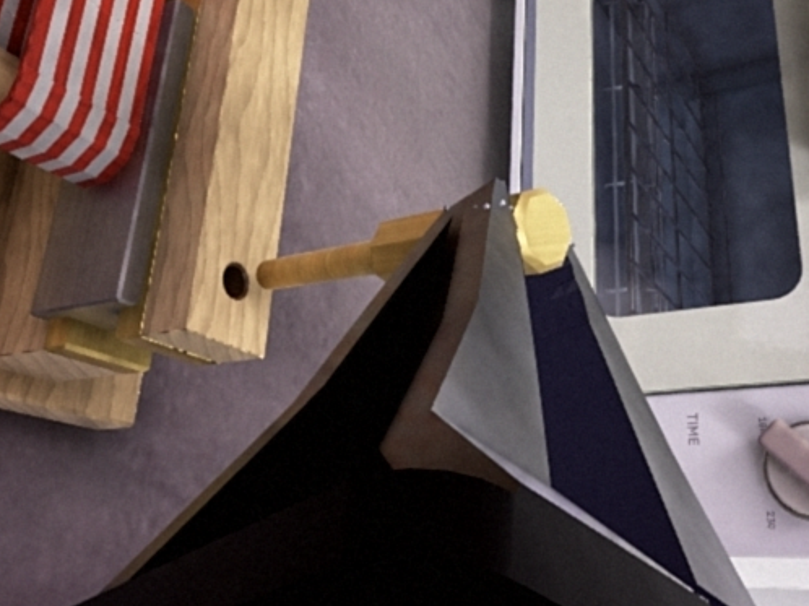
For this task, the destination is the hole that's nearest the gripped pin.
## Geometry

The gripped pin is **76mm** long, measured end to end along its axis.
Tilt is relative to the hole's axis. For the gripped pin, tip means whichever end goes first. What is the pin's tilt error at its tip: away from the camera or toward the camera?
The tip is off by 19° away from the camera.
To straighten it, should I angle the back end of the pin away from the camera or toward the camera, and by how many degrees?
Away from the camera, 19 degrees
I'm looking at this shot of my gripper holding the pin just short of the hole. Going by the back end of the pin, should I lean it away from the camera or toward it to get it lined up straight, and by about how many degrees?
Away from the camera, 19°
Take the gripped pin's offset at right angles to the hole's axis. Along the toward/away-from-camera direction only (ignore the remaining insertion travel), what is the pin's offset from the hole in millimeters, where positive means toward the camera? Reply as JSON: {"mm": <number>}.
{"mm": -4.0}
